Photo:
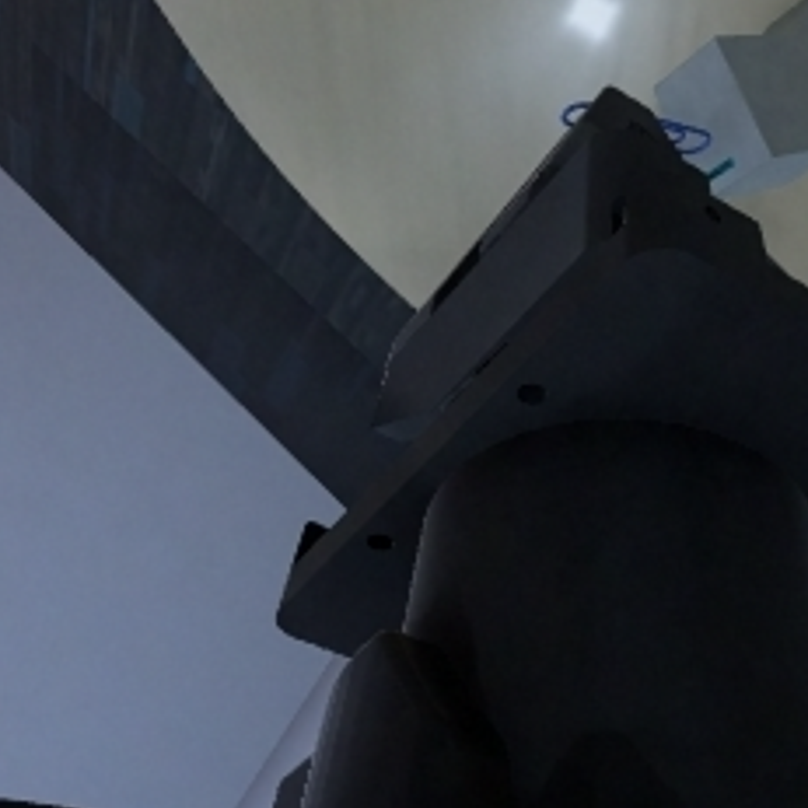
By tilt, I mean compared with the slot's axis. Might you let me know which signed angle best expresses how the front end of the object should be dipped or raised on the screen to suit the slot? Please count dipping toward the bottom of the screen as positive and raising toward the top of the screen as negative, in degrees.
-16°
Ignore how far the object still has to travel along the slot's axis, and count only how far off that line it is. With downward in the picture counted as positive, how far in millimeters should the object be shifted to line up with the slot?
+6.9 mm
